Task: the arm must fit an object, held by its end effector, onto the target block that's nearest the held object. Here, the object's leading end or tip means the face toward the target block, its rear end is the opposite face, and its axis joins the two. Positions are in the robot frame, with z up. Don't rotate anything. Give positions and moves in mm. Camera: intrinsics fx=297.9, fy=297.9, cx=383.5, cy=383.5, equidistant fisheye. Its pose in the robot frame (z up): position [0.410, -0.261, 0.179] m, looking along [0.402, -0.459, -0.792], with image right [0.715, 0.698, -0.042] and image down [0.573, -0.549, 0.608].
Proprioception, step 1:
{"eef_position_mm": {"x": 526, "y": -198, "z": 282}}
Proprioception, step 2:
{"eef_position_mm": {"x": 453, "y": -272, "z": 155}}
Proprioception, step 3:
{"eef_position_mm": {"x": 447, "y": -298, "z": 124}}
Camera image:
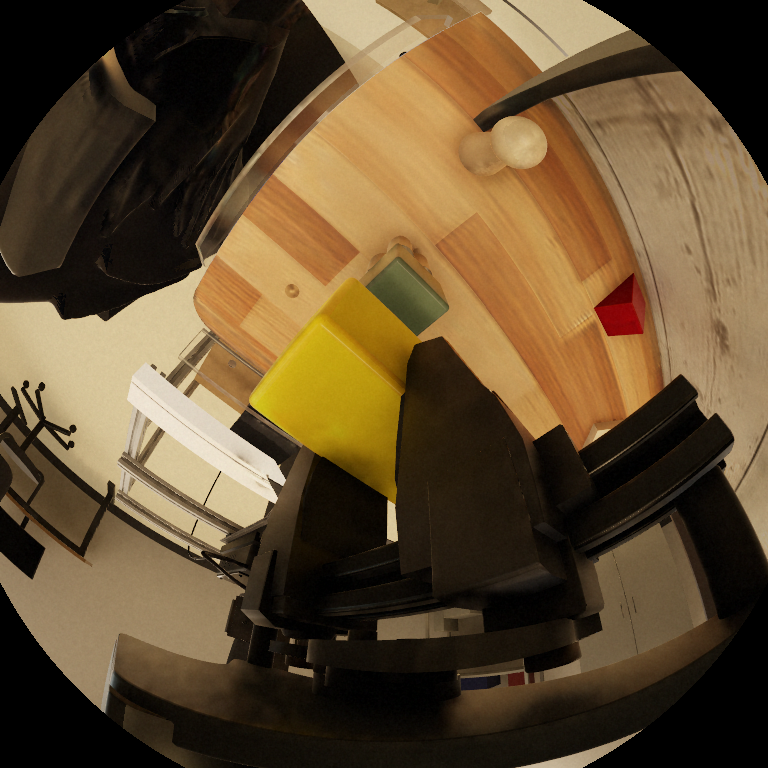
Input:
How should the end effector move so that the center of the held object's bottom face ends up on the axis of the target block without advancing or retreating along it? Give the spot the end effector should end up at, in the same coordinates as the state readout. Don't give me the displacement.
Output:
{"x": 441, "y": -292, "z": 124}
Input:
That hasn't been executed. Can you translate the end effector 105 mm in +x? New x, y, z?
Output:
{"x": 552, "y": -298, "z": 124}
